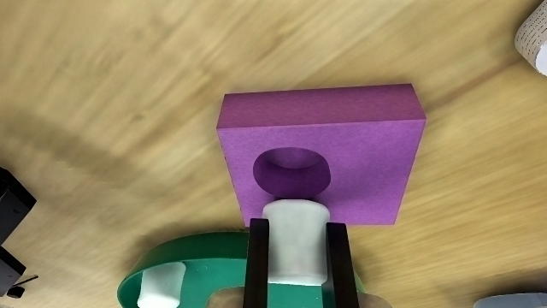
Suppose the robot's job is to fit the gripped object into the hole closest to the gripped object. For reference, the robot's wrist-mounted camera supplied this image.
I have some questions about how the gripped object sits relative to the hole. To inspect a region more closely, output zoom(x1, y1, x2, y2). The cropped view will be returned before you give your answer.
zoom(140, 88, 360, 308)
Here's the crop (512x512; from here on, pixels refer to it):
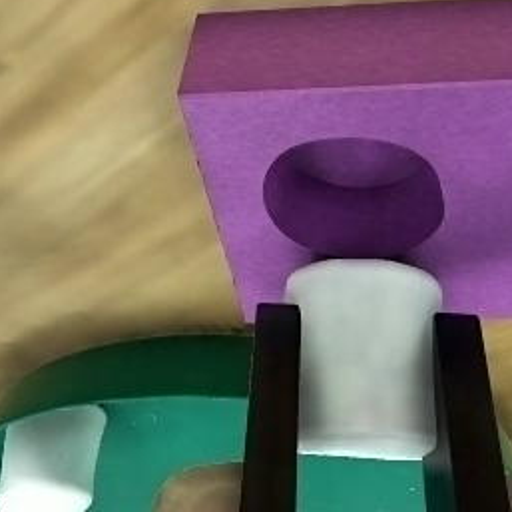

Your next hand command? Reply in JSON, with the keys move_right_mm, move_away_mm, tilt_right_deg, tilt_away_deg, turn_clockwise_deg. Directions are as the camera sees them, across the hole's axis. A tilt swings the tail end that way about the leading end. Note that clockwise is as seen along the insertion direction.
{"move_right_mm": -2.0, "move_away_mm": -15.6, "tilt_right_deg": 1, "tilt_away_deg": -17, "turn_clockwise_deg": 0}

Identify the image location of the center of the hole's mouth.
(352, 203)

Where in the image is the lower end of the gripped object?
(363, 278)

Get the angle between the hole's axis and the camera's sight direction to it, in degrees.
49.8

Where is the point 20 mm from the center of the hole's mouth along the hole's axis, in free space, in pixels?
(350, 306)

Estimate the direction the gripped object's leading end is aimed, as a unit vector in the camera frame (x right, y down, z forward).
[0.05, -0.89, 0.46]

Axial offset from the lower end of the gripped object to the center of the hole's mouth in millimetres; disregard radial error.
4.2 mm

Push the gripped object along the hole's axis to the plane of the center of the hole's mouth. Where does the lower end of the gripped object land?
(363, 259)
